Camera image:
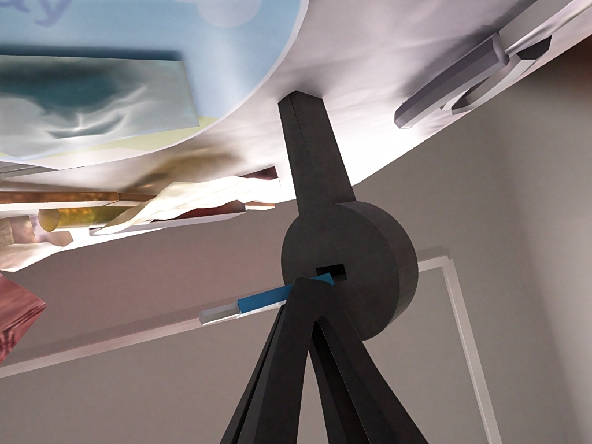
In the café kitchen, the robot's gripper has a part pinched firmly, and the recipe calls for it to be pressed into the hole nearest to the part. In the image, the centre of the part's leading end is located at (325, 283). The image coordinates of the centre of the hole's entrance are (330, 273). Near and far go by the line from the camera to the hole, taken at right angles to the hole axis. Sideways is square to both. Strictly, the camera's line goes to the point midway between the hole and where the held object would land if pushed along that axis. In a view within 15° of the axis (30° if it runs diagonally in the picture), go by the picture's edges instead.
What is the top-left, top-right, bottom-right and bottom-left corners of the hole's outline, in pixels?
(315, 268), (343, 263), (347, 280), (319, 283)

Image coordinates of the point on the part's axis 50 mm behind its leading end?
(207, 317)

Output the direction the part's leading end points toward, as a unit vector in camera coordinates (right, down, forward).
[0.80, -0.10, 0.60]

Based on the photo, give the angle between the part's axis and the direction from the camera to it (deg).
50.5°

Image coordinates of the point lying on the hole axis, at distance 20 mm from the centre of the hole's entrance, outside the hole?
(302, 286)

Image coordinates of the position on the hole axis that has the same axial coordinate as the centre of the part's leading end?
(317, 279)

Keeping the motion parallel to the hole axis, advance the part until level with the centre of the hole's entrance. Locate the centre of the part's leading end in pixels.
(338, 277)

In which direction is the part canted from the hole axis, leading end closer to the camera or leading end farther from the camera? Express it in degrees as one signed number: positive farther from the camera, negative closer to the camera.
-10.7

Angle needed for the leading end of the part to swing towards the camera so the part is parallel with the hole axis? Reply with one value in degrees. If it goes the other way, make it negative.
-10.7

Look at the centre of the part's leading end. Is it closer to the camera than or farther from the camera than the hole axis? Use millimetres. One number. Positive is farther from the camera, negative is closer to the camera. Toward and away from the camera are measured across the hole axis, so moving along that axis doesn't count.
-3.0

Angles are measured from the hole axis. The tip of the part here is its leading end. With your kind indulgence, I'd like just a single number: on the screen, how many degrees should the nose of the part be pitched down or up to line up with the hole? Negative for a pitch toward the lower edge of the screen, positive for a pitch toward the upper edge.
+6.2°

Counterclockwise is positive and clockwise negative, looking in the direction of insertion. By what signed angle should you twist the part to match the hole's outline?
-17.2°

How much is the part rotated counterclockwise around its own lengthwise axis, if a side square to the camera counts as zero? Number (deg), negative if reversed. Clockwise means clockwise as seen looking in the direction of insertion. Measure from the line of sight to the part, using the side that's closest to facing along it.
8.9

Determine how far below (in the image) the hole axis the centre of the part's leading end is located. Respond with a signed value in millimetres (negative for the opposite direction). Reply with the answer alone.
2.6

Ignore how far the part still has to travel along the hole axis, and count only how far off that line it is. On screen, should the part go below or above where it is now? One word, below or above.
above
